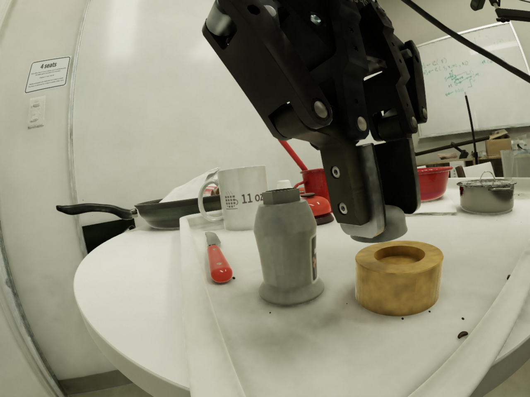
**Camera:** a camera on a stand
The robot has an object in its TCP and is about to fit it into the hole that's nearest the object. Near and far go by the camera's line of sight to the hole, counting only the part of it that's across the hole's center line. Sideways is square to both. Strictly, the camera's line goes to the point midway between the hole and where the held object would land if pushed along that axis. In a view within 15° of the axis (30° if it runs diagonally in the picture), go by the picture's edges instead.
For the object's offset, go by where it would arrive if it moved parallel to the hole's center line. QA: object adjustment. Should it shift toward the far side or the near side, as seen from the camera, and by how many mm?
Far side, 17 mm

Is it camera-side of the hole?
Yes.

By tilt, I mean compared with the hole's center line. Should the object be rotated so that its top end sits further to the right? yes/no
yes

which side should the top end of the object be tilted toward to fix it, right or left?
right

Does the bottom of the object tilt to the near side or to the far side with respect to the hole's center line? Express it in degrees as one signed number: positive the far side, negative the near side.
5
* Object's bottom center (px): (378, 231)
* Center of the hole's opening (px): (399, 254)
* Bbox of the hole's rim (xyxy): [373, 245, 425, 264]
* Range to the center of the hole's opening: 14.6 cm
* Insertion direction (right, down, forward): [0.12, 0.99, 0.09]
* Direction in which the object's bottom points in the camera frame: [0.21, 0.97, 0.13]
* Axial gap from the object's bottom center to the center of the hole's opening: 19 mm
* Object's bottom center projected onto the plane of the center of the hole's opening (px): (378, 265)
